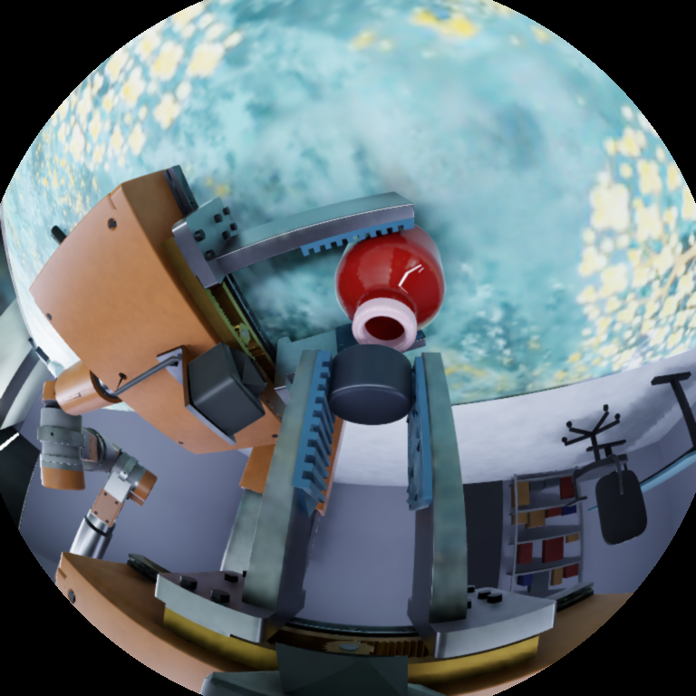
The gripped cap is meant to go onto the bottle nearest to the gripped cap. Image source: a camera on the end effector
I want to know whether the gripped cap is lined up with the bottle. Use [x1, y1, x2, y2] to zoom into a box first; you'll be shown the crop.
[310, 280, 480, 450]
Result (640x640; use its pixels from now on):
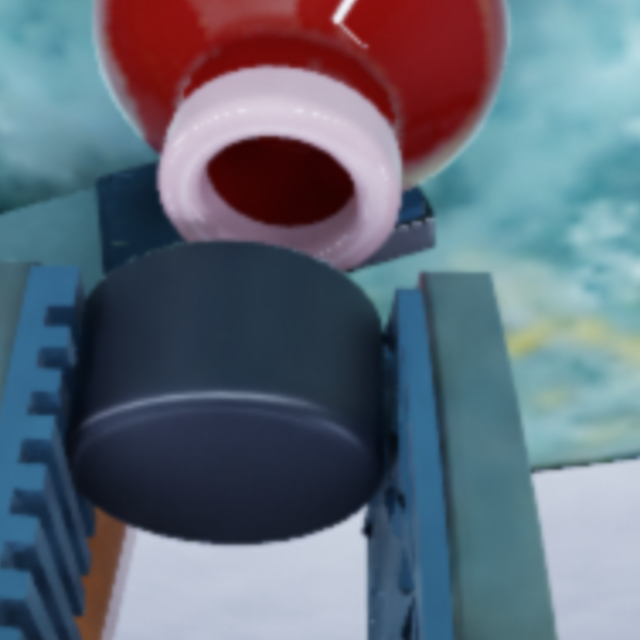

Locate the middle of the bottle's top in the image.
(275, 203)

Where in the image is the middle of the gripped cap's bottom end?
(230, 339)

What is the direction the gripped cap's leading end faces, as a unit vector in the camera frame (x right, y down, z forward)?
[0.09, -0.76, 0.65]

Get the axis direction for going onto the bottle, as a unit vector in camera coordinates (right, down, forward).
[0.19, -0.73, 0.65]

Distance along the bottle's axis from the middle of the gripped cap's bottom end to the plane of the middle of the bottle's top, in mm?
11.2 mm

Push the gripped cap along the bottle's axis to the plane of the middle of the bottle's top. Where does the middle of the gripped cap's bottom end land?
(246, 243)

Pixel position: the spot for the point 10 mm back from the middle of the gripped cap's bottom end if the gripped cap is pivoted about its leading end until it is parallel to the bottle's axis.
(213, 438)

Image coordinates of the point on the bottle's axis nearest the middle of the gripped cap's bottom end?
(261, 300)

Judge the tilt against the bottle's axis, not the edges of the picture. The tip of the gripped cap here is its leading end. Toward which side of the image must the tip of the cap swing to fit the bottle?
Right

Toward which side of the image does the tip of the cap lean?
Left

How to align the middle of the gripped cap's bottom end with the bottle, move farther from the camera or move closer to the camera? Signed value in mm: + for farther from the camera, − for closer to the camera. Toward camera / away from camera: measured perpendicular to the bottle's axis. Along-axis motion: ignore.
-5.7

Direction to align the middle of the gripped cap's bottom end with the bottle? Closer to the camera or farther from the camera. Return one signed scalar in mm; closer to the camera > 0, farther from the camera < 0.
+5.7
